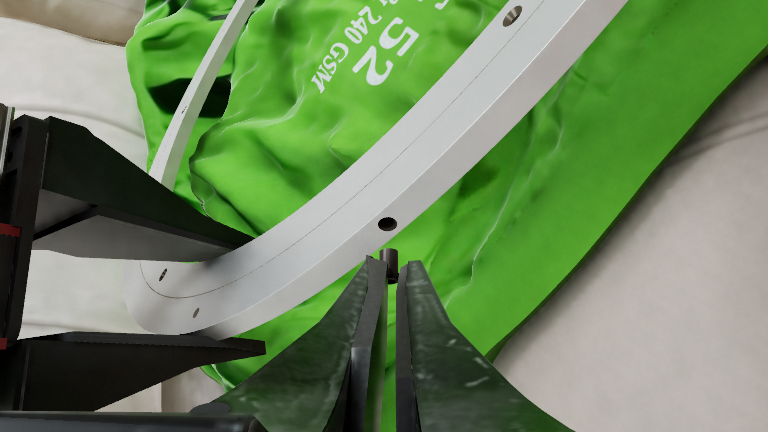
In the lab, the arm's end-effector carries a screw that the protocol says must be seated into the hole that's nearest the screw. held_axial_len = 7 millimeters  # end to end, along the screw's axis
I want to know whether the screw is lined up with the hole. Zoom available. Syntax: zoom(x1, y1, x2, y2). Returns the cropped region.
zoom(330, 200, 440, 310)
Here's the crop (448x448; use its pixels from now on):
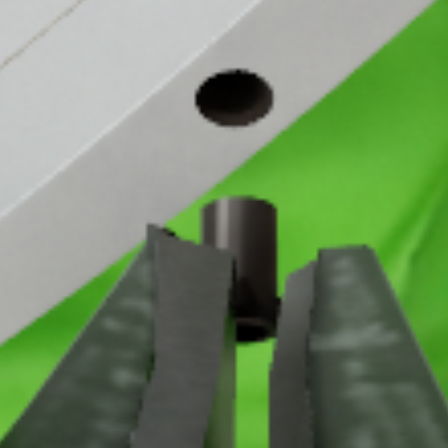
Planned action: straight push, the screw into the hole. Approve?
Not yet. Swing the screw's rear end 22.3° toward the camera, pivoting on its leading end. Move the screw 0.6 mm toward the camera. Then slide it straight in.
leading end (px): (238, 211)
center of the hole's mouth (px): (234, 99)
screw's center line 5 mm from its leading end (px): (240, 296)
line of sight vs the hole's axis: 42.5°
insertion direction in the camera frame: [-0.02, -0.67, 0.75]
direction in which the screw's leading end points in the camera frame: [-0.01, -0.90, 0.44]
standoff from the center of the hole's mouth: 8.5 mm
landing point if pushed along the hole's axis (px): (234, 106)
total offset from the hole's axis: 0.6 mm
